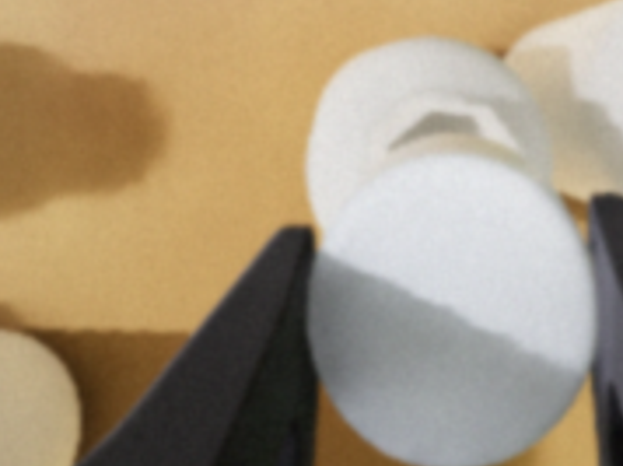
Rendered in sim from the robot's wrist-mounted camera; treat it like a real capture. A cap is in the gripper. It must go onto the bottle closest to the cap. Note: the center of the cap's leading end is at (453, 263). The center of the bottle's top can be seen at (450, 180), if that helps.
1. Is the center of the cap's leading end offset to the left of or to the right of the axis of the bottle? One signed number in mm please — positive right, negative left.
-2.1

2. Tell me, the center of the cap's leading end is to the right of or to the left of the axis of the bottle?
left

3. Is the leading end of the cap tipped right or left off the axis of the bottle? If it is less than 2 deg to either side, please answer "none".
right

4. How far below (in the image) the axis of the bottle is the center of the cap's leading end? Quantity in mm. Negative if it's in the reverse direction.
5.5
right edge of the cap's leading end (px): (578, 263)
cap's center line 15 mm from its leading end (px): (453, 292)
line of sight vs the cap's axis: 9.0 deg
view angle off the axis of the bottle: 7.6 deg
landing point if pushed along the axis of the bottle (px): (432, 228)
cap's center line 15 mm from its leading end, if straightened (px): (470, 290)
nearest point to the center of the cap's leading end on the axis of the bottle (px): (474, 205)
